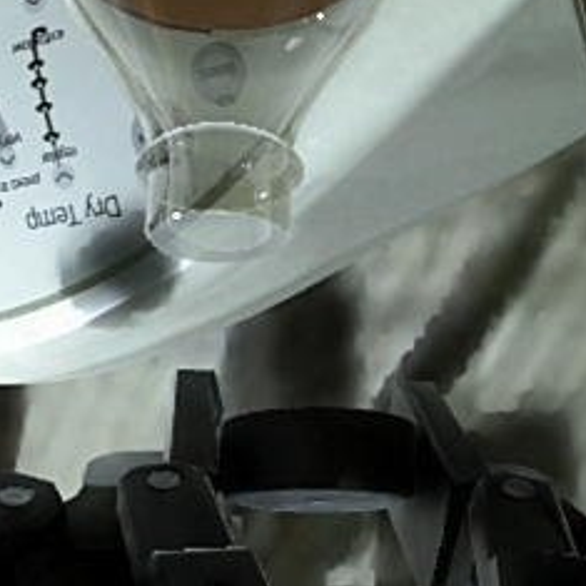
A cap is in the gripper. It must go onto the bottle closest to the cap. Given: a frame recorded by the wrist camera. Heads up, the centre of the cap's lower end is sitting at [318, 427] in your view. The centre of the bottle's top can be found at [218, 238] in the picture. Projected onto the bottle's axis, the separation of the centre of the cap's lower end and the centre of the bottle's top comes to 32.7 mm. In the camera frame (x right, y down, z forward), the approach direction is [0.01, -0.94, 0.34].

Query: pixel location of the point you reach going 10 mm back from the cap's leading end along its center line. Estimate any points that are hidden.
[317, 491]

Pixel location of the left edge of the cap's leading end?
[220, 425]

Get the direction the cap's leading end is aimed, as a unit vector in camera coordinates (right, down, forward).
[0.04, -0.94, 0.34]

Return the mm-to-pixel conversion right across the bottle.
5.9

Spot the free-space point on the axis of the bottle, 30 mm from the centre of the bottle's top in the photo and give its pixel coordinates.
[215, 414]

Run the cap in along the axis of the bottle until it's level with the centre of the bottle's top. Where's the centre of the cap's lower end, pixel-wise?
[314, 232]

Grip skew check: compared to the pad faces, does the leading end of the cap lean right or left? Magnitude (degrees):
left, 0.1°

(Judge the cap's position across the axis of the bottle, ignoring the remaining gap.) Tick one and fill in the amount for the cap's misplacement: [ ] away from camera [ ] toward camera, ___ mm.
Toward camera, 3 mm

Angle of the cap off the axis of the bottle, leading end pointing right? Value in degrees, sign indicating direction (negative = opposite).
1.3

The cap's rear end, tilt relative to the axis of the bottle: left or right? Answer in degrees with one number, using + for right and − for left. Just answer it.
-1.3

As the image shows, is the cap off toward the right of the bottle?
Yes

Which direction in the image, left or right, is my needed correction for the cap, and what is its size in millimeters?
Left, 16 mm
